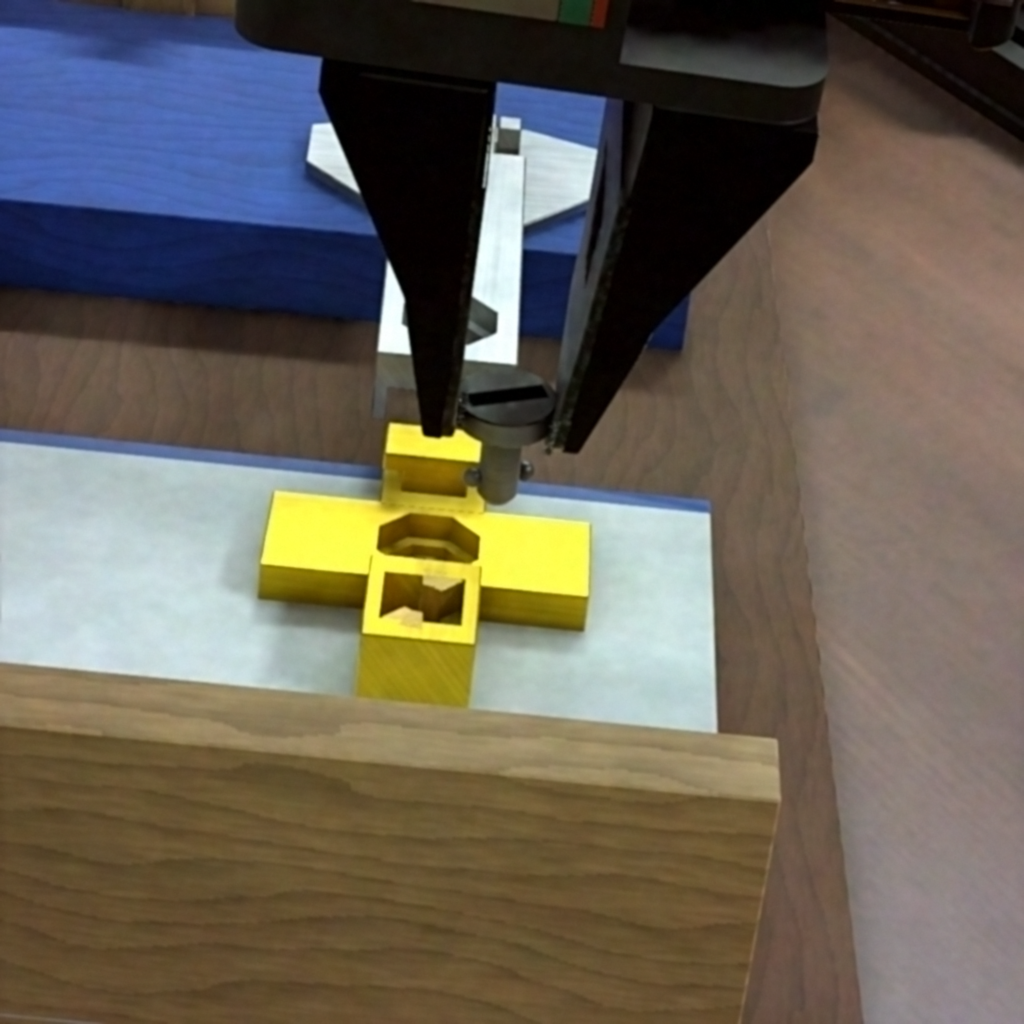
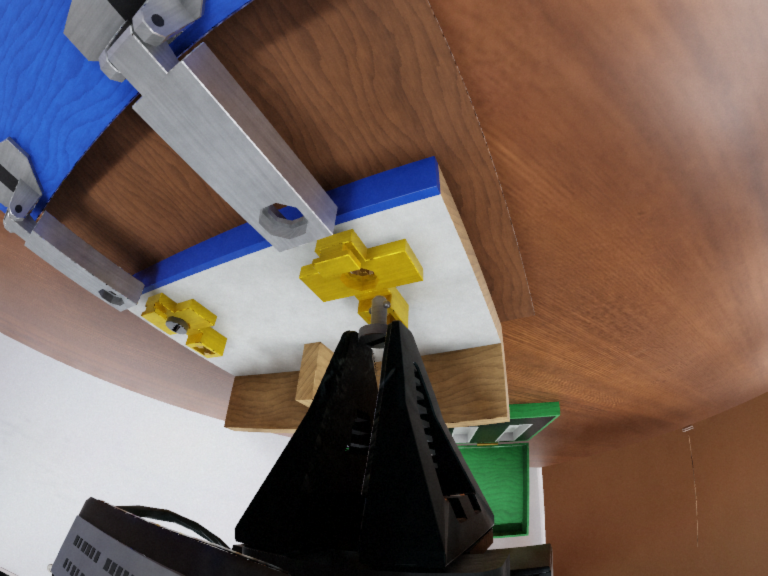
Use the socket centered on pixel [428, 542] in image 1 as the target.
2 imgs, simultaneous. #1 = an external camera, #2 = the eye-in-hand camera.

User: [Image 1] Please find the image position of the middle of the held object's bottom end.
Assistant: (496, 498)
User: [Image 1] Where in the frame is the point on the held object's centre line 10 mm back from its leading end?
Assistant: (501, 442)
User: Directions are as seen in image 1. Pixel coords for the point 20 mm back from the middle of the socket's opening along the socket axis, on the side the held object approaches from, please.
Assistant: (439, 427)
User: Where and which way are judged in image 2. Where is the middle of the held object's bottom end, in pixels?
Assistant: (379, 297)
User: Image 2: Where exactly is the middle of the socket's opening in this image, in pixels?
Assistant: (359, 279)
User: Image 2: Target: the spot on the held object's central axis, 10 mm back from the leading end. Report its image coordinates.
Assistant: (378, 321)
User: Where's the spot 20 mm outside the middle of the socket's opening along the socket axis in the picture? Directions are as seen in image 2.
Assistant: (354, 322)
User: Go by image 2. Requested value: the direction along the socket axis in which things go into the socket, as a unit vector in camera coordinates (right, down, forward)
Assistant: [0.06, -0.82, 0.57]
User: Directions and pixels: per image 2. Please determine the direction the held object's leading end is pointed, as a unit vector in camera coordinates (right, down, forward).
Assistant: [0.03, -0.86, 0.51]
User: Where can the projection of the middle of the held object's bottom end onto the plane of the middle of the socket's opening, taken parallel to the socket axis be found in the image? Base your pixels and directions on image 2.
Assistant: (381, 276)
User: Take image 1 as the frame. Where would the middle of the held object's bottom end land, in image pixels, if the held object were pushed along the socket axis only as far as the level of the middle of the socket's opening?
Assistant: (489, 554)
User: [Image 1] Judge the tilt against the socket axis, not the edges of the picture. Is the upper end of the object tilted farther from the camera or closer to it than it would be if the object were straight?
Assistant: closer
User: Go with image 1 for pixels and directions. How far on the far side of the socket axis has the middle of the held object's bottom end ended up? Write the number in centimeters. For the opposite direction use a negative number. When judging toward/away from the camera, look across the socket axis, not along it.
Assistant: -0.1
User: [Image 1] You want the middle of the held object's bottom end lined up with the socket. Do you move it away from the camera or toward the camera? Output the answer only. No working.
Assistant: away
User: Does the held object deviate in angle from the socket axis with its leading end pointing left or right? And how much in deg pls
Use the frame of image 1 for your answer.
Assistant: 0°
